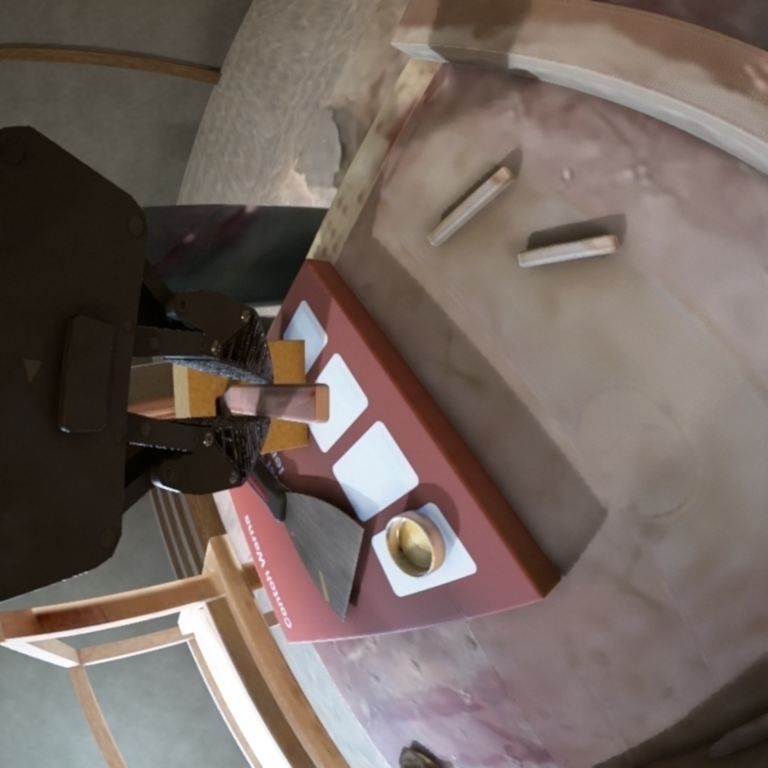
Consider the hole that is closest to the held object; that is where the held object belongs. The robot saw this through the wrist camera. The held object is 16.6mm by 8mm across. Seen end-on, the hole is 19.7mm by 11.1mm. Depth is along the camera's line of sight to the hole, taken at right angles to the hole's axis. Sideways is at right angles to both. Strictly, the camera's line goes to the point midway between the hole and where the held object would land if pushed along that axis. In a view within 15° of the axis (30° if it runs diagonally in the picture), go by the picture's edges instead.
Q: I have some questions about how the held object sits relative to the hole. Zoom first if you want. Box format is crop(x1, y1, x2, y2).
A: crop(180, 330, 290, 440)
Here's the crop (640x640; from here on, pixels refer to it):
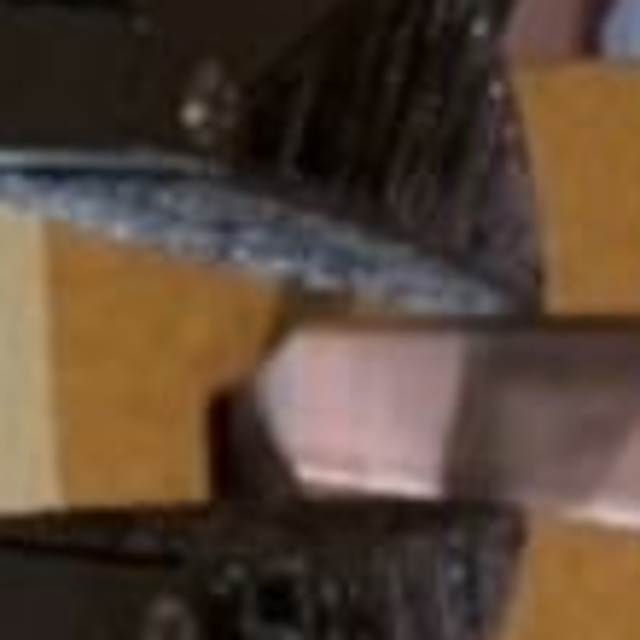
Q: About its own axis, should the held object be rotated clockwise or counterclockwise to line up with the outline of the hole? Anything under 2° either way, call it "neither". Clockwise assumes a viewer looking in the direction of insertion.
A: counterclockwise
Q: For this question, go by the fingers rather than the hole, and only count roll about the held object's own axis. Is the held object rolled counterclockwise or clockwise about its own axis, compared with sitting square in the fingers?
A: counterclockwise
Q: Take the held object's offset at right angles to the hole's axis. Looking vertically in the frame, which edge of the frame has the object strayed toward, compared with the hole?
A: The top edge
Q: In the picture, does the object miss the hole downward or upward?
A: It misses upward in the picture.
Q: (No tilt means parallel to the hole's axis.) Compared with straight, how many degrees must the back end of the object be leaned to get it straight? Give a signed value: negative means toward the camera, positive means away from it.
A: +2°
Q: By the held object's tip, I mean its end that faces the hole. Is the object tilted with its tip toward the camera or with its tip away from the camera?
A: It's tilted 2° with its tip away from the camera.
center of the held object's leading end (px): (259, 393)
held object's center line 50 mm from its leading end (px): (430, 404)
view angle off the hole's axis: 21°
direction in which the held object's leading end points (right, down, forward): [-0.67, 0.01, 0.74]
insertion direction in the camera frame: [-0.67, -0.08, 0.74]
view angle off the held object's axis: 19°
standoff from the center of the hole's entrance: 1 mm
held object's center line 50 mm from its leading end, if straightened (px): (434, 449)
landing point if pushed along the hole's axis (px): (257, 393)
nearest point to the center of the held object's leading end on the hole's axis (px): (256, 471)
